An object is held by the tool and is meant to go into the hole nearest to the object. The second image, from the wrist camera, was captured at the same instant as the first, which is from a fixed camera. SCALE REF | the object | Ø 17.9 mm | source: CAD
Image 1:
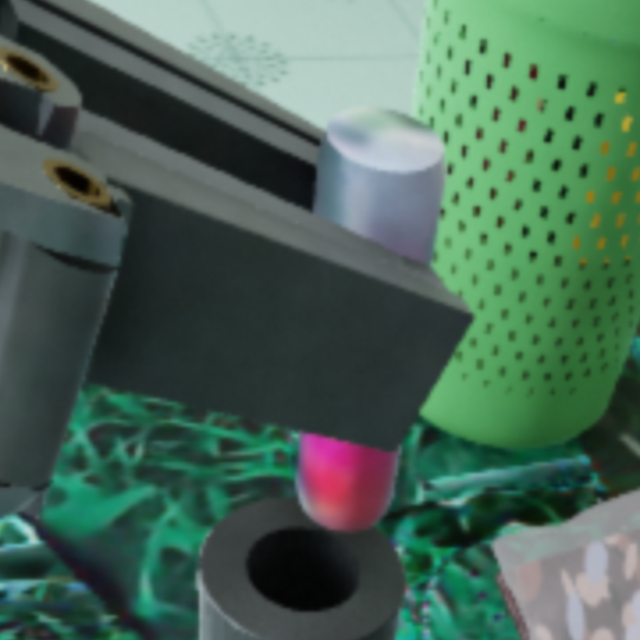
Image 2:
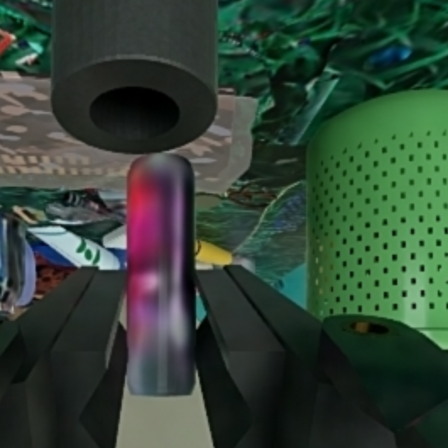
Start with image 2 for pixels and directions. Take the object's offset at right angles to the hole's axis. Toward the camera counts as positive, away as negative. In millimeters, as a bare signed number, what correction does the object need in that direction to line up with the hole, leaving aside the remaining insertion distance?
9.4
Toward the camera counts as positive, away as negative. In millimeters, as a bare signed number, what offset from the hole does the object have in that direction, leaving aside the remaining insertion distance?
-9.4
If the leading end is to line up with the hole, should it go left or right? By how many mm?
left, 6.6 mm
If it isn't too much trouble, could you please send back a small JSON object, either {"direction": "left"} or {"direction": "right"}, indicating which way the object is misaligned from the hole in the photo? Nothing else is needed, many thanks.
{"direction": "right"}
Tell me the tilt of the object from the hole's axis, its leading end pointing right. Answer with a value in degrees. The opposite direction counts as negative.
0
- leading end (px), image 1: [343, 501]
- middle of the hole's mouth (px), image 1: [304, 568]
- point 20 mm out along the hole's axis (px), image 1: [312, 479]
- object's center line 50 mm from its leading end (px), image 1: [377, 211]
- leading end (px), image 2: [160, 167]
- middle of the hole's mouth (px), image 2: [134, 115]
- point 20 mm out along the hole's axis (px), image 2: [134, 197]
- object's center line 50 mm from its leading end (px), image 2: [161, 358]
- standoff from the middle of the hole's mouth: 8.3 mm
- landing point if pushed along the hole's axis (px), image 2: [160, 136]
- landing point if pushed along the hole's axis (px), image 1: [338, 536]
